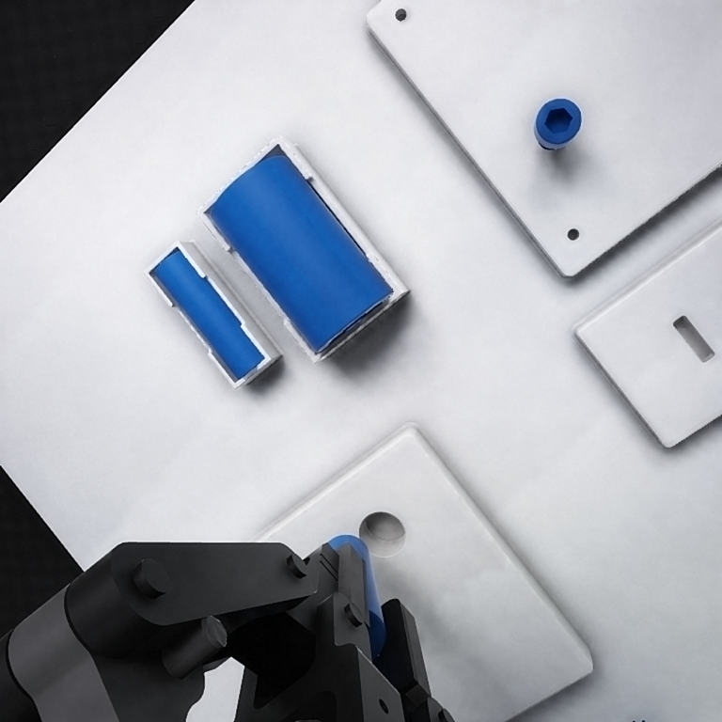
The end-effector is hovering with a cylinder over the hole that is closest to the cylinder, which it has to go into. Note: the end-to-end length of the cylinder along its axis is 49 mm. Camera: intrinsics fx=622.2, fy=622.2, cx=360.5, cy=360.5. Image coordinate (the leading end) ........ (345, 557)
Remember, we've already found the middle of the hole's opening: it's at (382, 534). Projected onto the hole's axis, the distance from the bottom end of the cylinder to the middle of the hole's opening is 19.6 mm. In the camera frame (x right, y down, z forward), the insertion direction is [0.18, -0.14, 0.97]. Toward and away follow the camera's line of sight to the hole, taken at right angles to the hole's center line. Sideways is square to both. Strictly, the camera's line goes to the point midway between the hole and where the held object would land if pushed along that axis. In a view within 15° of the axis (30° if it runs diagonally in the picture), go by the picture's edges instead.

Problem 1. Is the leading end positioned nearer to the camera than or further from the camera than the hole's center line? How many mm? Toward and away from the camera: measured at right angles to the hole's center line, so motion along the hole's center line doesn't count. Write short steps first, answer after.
Leading end at (345, 557), hole at (382, 534)
Gap along the axis ≈ 19.6 mm
Pushed straight in, it lands at (356, 533)
Its miss has a component of 8.9 px further from the camera
Scale that way ≈ 2.59 px/mm
Offset = 8.9 / 2.59 = 3.4 mm
Final answer: further, 3.4 mm
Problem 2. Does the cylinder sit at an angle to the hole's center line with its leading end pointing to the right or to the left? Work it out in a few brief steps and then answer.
Leading end at (345, 557)
10 mm back along its center line: (346, 570)
If it were straight, that would be at (338, 571)
The difference has a component of 7.0 px to the right
At about 3.2 px/mm, that's 7.0 / 3.2 = 2.2 mm
Its back end leans asin(2.2 / 10) = 13° that way, so its leading end points to the left
Final answer: left
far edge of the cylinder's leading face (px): (337, 579)
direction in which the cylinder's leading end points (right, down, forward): [-0.07, -0.10, 0.99]
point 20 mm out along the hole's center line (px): (373, 560)
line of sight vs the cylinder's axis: 23°
